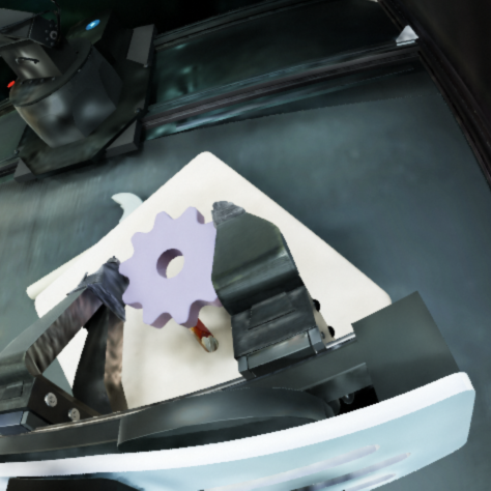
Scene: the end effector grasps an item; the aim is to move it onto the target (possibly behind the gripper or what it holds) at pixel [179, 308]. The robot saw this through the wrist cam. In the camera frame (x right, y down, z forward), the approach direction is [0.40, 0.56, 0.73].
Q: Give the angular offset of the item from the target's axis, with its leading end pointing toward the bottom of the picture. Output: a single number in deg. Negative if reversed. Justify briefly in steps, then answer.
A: Leading end at (180, 270)
10 mm back along its center line: (168, 262)
If it were straight, that would be at (170, 260)
The difference has a component of 1.3 px toward the bottom of the picture
At about 2.13 px/mm, that's 1.3 / 2.13 = 0.6 mm
Its rear end leans asin(0.6 / 10) = 3° that way, so its leading end points toward the top of the picture
=> -3
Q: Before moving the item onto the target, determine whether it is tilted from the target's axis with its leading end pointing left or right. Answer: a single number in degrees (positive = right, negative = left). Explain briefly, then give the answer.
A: Leading end at (180, 270)
10 mm back along its center line: (168, 262)
If it were straight, that would be at (170, 260)
The difference has a component of 2.0 px left
At about 2.24 px/mm, that's 2.0 / 2.24 = 0.9 mm
Its rear end leans asin(0.9 / 10) = 5° that way, so its leading end points right
=> 5
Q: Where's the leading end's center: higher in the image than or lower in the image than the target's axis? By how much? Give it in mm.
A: Higher, 5.4 mm
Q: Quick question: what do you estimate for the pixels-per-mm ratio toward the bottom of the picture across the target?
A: 1.8
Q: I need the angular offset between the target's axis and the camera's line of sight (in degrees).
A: 30°
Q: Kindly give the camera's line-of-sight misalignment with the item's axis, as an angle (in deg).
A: 35°
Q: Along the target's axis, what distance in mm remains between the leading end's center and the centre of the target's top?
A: 31.3 mm
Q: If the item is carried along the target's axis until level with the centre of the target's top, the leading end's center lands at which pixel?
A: (204, 295)
